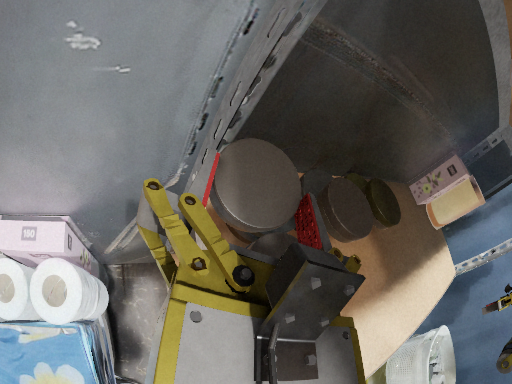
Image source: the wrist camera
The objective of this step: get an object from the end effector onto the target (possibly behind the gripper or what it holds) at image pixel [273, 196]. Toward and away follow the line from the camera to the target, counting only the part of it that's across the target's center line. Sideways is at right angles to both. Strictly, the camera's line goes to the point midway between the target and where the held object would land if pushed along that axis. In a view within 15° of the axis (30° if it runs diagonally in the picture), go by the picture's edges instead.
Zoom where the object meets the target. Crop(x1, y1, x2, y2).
crop(120, 90, 340, 310)
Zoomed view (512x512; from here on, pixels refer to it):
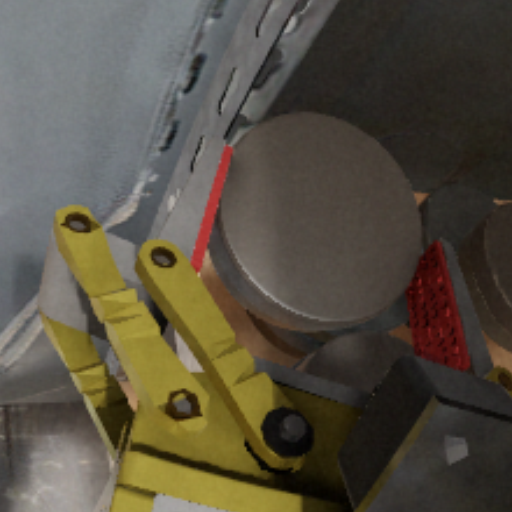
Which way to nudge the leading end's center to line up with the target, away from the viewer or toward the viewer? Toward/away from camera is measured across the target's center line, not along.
away
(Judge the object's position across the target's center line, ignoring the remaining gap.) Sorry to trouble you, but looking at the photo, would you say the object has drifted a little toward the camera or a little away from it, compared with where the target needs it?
toward
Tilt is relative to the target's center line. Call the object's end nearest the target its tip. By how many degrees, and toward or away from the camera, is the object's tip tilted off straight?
10 degrees, away from the camera.
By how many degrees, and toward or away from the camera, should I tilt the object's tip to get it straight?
10 degrees, toward the camera.
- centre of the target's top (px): (358, 246)
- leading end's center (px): (301, 233)
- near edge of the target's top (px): (309, 300)
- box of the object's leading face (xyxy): [203, 144, 386, 332]
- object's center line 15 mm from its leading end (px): (317, 220)
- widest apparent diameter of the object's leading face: 197 px
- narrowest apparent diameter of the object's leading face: 172 px
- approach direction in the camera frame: [-0.44, 0.48, 0.76]
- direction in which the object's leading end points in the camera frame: [-0.41, 0.30, 0.86]
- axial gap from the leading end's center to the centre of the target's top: 15.4 mm
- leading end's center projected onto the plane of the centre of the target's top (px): (285, 251)
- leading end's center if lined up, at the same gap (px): (376, 229)
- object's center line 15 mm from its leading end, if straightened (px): (318, 213)
